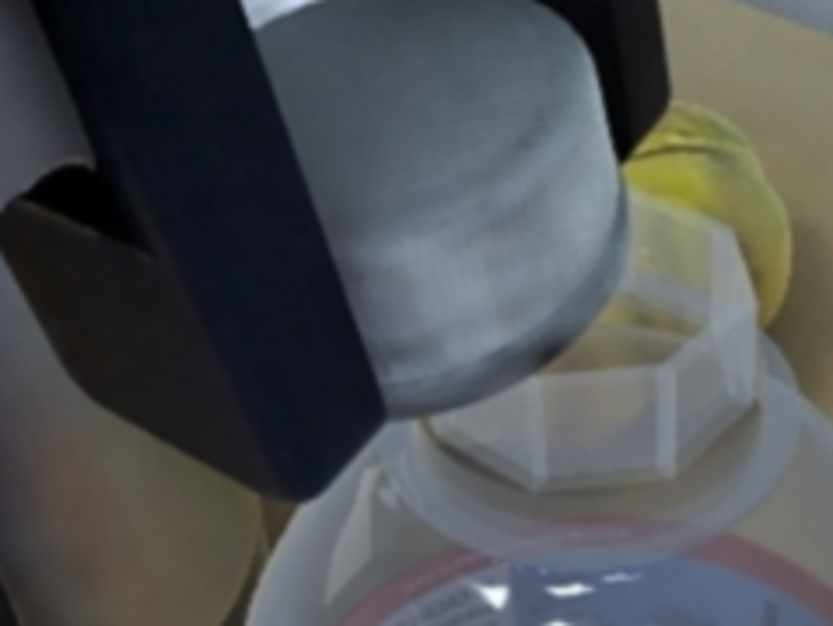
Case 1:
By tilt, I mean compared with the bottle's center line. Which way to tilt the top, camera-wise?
Away from the camera.

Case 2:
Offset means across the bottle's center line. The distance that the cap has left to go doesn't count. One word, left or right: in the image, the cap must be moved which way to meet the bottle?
right

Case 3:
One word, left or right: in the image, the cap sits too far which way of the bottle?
left

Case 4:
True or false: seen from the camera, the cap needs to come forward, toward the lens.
False

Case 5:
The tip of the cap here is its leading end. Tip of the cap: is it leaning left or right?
Right.

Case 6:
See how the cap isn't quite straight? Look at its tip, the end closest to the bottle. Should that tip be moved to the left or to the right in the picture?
Left

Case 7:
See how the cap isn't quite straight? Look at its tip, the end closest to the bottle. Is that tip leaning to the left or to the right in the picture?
Right
